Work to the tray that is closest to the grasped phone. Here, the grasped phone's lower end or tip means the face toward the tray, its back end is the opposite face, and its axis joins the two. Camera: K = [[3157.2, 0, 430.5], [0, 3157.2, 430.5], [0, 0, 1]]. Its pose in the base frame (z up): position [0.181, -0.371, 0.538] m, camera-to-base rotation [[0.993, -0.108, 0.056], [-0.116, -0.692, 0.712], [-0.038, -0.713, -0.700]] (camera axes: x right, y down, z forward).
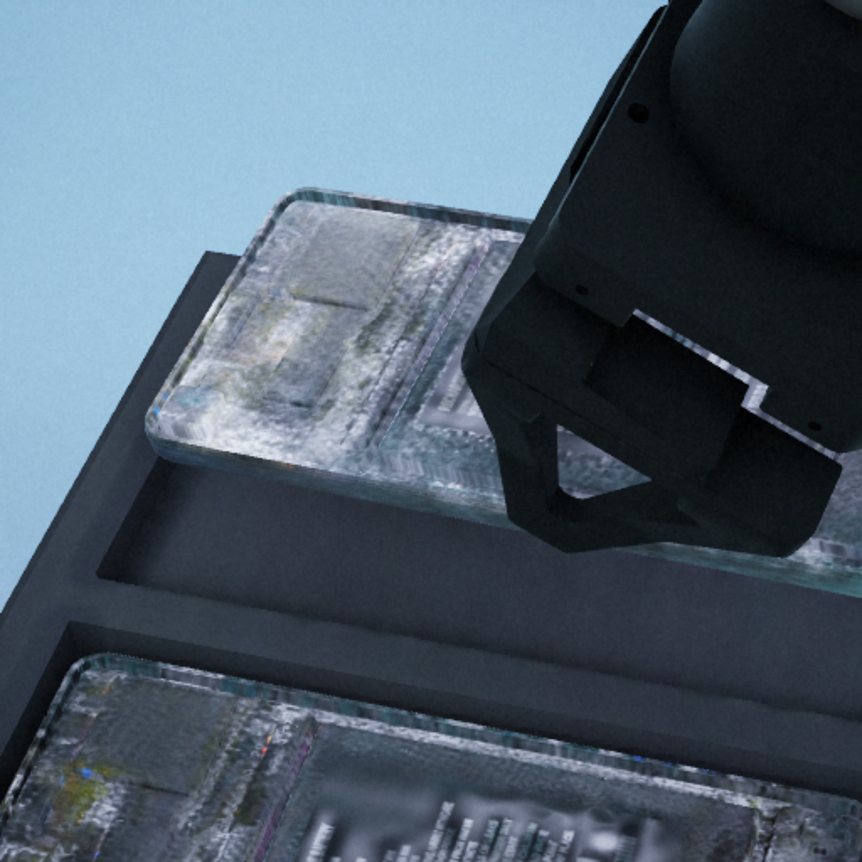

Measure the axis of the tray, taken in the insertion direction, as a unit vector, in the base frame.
[0.00, 0.00, -1.00]
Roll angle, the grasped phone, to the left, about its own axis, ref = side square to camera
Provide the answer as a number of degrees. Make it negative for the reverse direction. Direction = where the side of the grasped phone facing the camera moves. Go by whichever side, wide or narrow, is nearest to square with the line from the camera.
35
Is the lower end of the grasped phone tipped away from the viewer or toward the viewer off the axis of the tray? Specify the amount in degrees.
away, 4°
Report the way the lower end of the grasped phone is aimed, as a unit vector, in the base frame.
[0.21, 0.04, -0.98]
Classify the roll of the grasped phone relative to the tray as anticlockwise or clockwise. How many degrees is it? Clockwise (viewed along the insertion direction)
clockwise, 9°
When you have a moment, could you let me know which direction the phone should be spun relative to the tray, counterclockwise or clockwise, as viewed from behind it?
Counterclockwise
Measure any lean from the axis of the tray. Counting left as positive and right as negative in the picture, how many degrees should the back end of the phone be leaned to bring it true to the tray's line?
-11°
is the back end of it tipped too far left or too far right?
left
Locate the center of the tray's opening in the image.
(569, 512)
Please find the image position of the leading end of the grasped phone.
(570, 388)
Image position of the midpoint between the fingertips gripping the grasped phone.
(614, 383)
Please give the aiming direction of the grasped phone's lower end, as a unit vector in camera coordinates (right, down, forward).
[0.24, 0.65, 0.72]
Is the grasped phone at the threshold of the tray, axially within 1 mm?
no
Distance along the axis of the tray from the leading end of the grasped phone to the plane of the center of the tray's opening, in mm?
36 mm
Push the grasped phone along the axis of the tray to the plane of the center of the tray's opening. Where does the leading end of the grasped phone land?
(571, 512)
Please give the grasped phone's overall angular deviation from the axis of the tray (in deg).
12°
